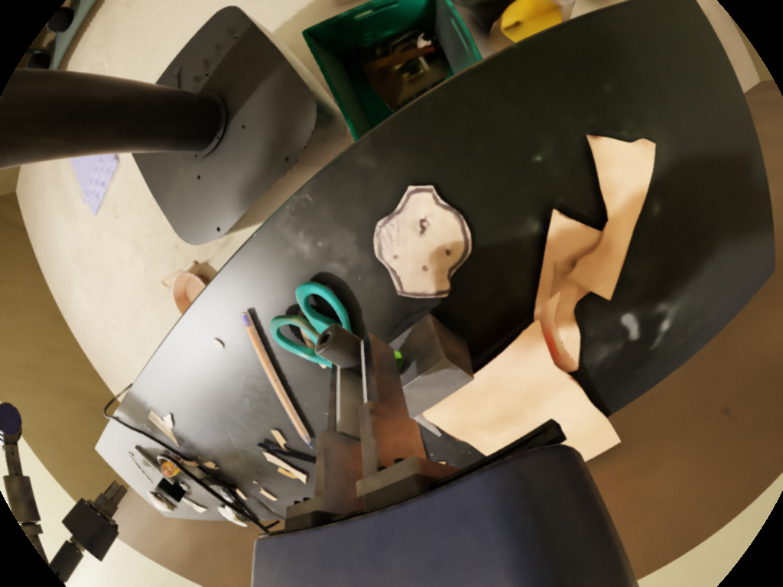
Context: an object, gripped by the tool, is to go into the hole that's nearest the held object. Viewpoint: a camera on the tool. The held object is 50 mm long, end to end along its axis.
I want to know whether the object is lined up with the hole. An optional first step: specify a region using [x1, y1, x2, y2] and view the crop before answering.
[280, 290, 430, 440]
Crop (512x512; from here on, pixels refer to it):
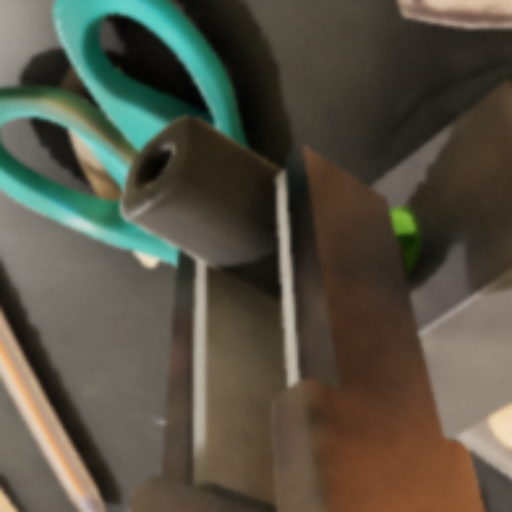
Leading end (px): [368, 286]
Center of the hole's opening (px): [376, 260]
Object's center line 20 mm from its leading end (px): [288, 241]
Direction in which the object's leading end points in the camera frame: [0.67, 0.54, 0.51]
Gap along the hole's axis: 3.8 mm
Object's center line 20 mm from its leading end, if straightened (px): [287, 238]
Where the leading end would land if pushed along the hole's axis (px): [382, 295]
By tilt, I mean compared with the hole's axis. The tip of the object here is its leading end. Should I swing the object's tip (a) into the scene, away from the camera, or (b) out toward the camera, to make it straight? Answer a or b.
b
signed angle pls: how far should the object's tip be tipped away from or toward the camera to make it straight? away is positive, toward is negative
-2°
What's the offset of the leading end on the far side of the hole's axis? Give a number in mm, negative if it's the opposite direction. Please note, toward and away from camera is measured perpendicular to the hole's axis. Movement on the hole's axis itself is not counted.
-7.2
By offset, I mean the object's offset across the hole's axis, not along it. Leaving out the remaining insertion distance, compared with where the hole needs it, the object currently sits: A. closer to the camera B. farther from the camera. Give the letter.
A
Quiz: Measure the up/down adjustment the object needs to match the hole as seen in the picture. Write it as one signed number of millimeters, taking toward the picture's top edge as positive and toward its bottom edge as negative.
+5.0 mm
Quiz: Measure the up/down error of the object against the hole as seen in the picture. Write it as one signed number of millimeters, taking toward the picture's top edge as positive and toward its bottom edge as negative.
-5.0 mm
